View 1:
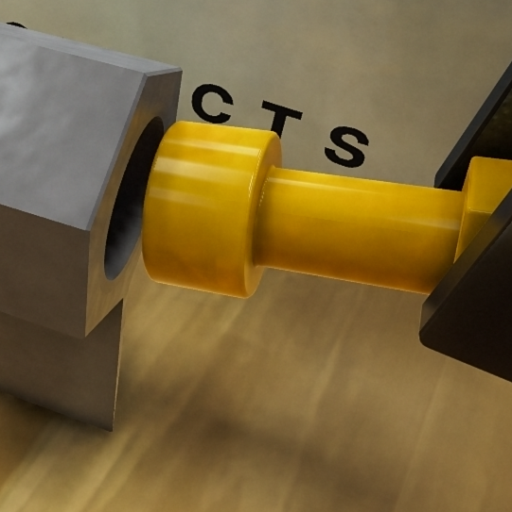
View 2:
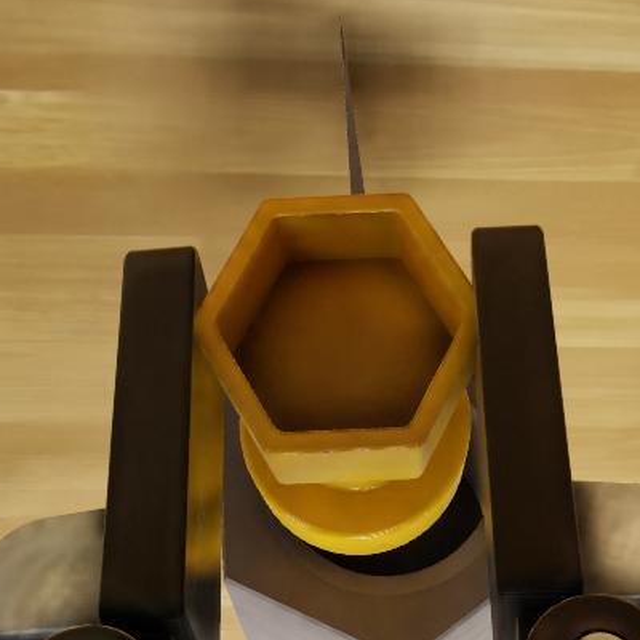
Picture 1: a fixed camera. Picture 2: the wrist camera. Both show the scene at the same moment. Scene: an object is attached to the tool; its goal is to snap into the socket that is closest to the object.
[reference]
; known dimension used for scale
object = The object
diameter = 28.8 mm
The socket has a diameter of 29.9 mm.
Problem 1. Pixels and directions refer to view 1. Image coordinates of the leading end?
[167, 201]
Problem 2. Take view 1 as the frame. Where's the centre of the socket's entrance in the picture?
[135, 199]
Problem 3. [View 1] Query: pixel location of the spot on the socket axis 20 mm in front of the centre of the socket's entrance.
[246, 232]
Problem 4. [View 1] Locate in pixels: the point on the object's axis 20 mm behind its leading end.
[280, 218]
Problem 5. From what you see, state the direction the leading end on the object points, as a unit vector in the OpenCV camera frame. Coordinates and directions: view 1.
[-0.92, -0.17, 0.36]
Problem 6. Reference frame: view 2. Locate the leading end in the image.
[358, 444]
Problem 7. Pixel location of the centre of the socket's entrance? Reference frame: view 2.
[385, 465]
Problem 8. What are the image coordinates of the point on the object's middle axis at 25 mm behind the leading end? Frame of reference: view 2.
[353, 405]
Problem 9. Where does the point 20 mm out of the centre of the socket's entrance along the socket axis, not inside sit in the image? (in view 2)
[382, 411]
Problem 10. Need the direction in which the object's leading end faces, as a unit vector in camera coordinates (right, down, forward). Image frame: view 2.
[0.01, 0.41, 0.91]
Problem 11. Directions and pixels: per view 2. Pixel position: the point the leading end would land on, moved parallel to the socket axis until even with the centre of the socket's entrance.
[359, 456]
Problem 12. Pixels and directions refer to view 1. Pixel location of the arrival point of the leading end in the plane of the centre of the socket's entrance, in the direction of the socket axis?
[141, 194]
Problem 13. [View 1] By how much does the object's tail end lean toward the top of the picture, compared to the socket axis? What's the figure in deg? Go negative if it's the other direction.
7
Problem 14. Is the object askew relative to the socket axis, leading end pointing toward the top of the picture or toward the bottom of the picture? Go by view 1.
down
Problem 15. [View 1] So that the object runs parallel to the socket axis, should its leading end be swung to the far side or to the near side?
near side
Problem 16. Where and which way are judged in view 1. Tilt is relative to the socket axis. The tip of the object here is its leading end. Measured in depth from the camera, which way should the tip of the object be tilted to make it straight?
Toward the camera
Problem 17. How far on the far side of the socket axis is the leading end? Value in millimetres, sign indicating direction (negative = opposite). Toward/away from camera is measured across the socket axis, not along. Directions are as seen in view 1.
3.5
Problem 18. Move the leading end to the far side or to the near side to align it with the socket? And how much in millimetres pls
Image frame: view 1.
near side, 3.5 mm
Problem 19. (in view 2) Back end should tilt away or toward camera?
away
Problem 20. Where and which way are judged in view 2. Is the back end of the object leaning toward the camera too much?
Yes
